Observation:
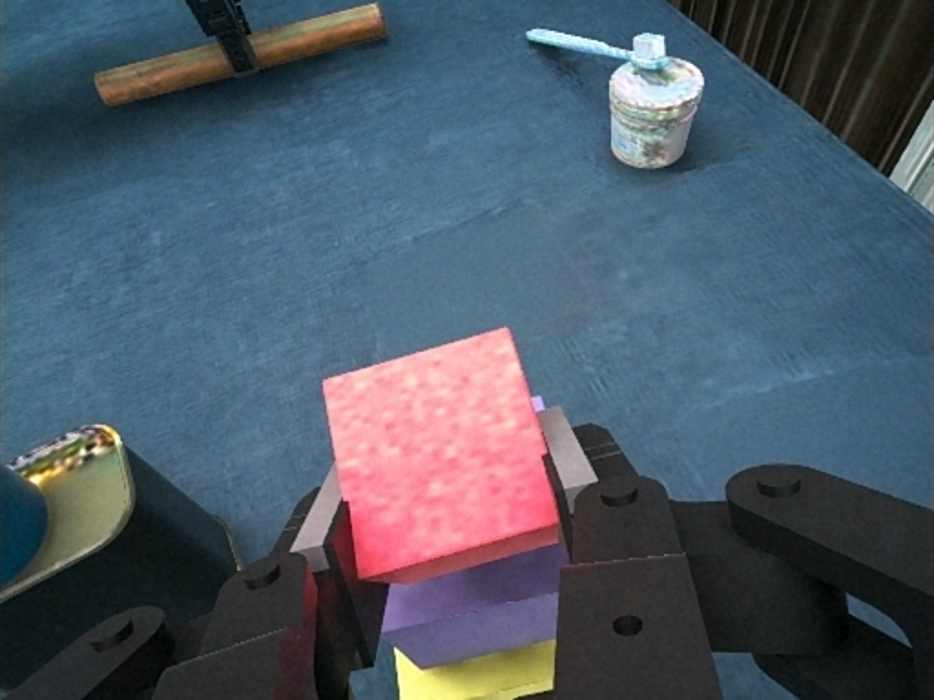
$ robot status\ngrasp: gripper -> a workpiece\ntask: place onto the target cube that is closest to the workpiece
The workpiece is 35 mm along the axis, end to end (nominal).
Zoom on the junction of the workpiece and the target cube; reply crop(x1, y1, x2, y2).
crop(200, 160, 740, 700)
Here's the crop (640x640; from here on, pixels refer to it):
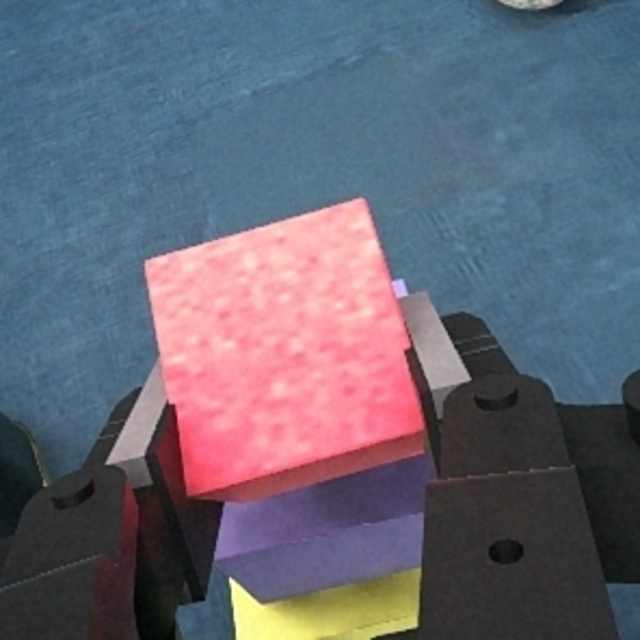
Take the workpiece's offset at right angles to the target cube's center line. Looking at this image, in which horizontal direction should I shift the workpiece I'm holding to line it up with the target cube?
To the left.
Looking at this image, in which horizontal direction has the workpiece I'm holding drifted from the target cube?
To the right.
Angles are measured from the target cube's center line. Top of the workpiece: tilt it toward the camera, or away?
Away
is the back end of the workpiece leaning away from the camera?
no
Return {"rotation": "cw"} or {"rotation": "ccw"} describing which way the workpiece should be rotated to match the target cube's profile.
{"rotation": "cw"}
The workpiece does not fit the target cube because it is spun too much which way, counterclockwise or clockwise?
counterclockwise
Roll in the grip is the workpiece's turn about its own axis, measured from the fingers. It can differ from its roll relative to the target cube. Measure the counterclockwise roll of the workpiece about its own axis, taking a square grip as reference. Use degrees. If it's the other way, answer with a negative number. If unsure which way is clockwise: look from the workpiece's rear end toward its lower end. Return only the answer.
2.9
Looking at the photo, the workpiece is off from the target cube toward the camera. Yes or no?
Yes
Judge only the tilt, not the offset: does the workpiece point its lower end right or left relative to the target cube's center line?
right
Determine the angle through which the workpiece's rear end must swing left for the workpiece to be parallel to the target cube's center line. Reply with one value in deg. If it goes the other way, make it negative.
-4.4
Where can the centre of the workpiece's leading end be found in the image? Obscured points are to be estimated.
(312, 381)
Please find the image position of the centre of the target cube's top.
(316, 405)
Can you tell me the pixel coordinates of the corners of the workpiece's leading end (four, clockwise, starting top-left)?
(204, 318), (377, 268), (433, 450), (241, 504)
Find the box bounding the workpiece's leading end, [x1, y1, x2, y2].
[204, 268, 433, 504]
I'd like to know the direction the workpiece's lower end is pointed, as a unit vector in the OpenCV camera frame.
[0.13, 0.37, 0.92]
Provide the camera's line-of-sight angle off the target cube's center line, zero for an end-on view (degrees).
23.1 degrees
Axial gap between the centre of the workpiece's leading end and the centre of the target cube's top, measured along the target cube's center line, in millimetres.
16.4 mm
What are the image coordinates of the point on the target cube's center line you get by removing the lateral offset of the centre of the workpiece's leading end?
(305, 371)
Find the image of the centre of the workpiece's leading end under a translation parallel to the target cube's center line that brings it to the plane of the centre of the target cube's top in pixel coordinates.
(322, 414)
